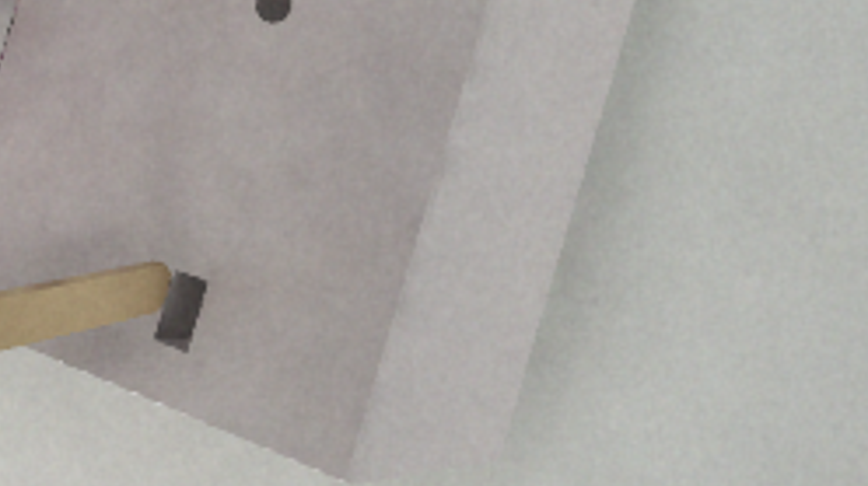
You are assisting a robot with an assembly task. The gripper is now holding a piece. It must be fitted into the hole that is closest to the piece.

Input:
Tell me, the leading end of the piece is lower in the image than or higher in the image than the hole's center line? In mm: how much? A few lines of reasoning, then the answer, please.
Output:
Leading end at (162, 284), hole at (181, 310)
Gap along the axis ≈ 2.5 mm
Pushed straight in, it lands at (173, 285)
Its miss has a component of 25.0 px up in the image
Scale that way ≈ 10.47 px/mm
Offset = 25.0 / 10.47 = 2.4 mm
Answer: 2.4 mm higher
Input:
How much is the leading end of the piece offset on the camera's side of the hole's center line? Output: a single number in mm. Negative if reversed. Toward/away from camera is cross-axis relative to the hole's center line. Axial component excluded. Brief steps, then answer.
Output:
Leading end at (162, 284), hole at (181, 310)
Gap along the axis ≈ 2.5 mm
Pushed straight in, it lands at (173, 285)
Its miss has a component of 8.4 px farther from the camera
Scale that way ≈ 9.45 px/mm
Offset = 8.4 / 9.45 = 0.9 mm
Answer: -0.9
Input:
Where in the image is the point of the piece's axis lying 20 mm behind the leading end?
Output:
(68, 305)
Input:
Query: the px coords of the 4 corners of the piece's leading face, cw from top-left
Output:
(161, 259), (173, 263), (163, 310), (151, 306)
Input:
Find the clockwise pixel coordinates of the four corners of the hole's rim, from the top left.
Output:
(174, 269), (208, 281), (187, 353), (153, 339)
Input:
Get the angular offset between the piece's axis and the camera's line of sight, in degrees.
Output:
25
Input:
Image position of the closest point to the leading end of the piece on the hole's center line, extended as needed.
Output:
(170, 310)
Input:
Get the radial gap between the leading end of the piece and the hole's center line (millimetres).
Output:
2.5
